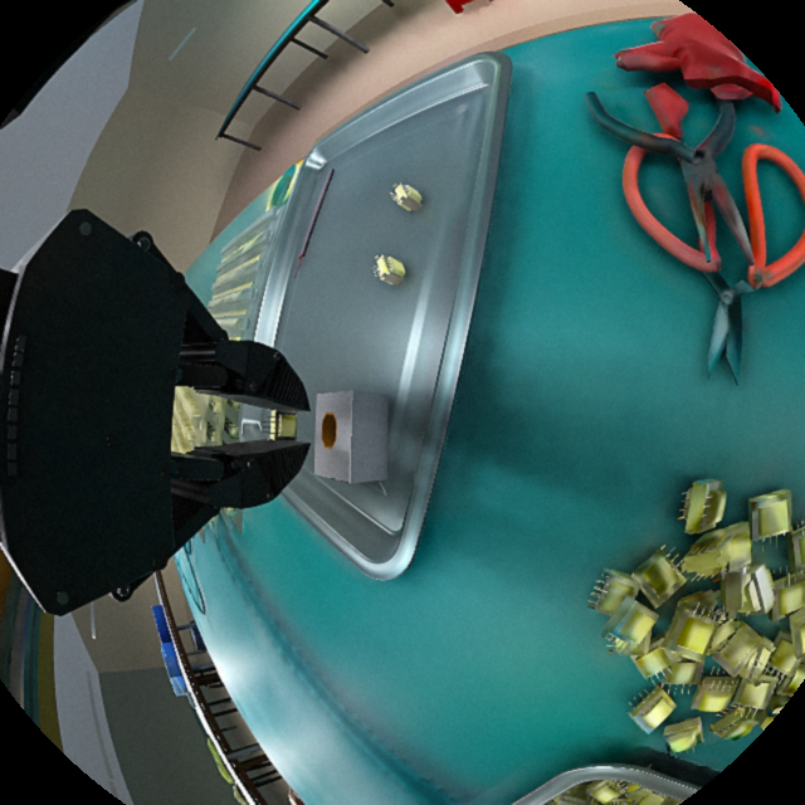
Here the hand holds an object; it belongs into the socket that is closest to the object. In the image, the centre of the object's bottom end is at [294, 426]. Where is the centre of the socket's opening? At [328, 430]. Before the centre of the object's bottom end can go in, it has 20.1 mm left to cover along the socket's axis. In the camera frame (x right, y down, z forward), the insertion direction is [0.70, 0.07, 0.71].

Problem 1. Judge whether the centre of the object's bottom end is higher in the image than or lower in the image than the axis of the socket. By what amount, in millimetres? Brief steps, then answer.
Leading end at [294, 426], socket at [328, 430]
Gap along the axis ≈ 20.1 mm
Pushed straight in, it lands at [322, 427]
Its miss has a component of 3.0 px toward the top of the picture
Scale that way ≈ 1.62 px/mm
Offset = 3.0 / 1.62 = 1.9 mm
=> 1.9 mm higher
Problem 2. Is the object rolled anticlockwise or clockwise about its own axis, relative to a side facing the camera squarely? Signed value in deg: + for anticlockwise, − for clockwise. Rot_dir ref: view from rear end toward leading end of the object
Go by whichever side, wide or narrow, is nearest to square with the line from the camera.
0
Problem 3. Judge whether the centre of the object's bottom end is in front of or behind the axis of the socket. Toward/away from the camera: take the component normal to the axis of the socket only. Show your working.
Leading end at [294, 426], socket at [328, 430]
Gap along the axis ≈ 20.1 mm
Pushed straight in, it lands at [322, 427]
Its miss has a component of 6.0 px away from the viewer
Scale that way ≈ 0.86 px/mm
Offset = 6.0 / 0.86 = 7.0 mm
=> Behind
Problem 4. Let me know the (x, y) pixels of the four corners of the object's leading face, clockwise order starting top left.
[292, 411], [298, 411], [296, 441], [291, 440]
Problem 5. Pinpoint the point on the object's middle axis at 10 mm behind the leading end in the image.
[279, 425]
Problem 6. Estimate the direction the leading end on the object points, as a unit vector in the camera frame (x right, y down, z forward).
[0.68, 0.08, 0.72]
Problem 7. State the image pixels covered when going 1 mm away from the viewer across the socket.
0.9
